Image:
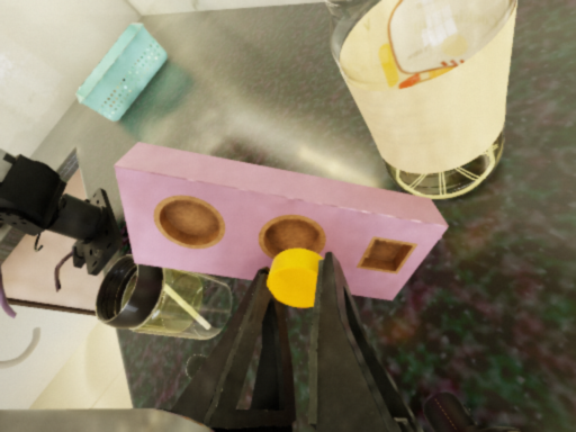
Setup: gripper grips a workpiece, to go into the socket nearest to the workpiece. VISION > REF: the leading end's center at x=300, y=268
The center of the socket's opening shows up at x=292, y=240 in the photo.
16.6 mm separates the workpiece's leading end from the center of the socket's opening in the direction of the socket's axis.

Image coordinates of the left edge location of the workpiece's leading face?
x=272, y=265
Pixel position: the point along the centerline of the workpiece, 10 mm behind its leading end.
x=298, y=284
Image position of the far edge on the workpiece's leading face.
x=300, y=286
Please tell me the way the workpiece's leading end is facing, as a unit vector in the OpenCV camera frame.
[0.16, -0.59, 0.79]
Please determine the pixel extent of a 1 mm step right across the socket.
1.9
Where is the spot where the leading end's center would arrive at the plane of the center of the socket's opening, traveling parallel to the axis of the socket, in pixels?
x=300, y=244
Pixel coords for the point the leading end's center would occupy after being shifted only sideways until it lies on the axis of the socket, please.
x=291, y=264
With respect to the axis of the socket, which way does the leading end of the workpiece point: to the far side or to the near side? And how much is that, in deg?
far side, 2 deg
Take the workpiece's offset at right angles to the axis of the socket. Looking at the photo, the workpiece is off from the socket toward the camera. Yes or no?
No
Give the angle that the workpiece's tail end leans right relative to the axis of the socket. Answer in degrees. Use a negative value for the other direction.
-8
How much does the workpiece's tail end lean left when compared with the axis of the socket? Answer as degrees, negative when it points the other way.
8
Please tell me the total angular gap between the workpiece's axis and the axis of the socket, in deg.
8 deg
